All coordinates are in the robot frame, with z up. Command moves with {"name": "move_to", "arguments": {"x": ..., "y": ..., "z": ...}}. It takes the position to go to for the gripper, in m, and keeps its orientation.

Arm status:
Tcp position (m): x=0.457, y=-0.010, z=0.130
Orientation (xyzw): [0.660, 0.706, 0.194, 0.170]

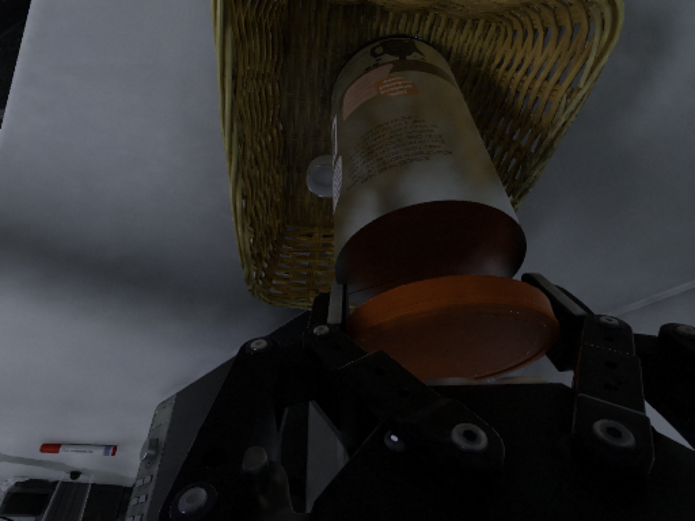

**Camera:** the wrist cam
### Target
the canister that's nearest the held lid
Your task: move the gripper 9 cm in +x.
{"name": "move_to", "arguments": {"x": 0.547, "y": -0.010, "z": 0.130}}
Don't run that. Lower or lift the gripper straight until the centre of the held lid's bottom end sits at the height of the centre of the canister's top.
{"name": "move_to", "arguments": {"x": 0.457, "y": -0.010, "z": 0.110}}
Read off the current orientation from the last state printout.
[0.660, 0.706, 0.194, 0.170]
